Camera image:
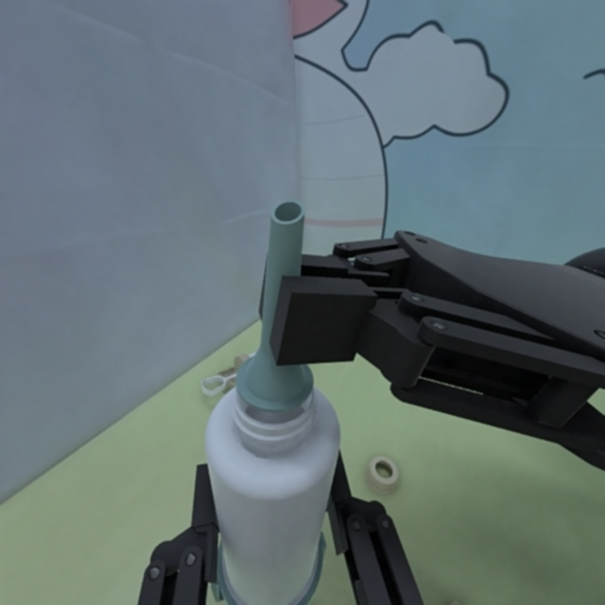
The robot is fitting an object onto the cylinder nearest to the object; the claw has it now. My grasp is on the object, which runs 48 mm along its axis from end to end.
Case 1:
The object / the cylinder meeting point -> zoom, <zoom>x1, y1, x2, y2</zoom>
<zoom>70, 120, 440, 490</zoom>
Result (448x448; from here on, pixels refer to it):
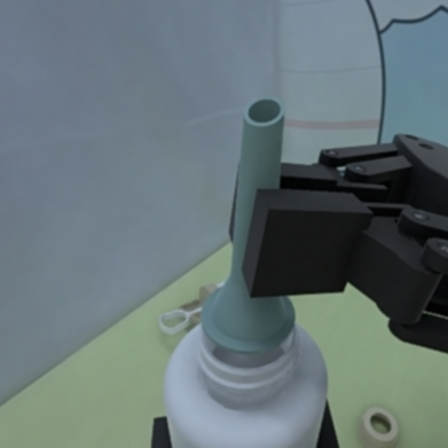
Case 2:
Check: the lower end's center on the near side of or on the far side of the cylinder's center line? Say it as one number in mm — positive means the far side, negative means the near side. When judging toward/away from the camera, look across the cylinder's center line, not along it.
-0.1
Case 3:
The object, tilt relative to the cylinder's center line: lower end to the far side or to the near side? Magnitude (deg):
Far side, 0.4°
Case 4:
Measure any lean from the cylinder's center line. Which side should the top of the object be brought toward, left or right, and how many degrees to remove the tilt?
Left, 2.9°
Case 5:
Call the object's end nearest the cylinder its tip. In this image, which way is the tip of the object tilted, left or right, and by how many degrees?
Left, 2.9 degrees
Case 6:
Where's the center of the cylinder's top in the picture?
(249, 329)
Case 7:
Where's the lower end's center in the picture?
(248, 315)
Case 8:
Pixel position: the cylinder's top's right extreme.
(298, 327)
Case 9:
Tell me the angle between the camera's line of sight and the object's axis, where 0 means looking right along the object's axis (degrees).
43.7°
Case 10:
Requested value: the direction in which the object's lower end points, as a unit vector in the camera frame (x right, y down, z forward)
[-0.10, 0.86, 0.50]
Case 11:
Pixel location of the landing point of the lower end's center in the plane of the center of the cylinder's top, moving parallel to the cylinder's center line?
(248, 329)
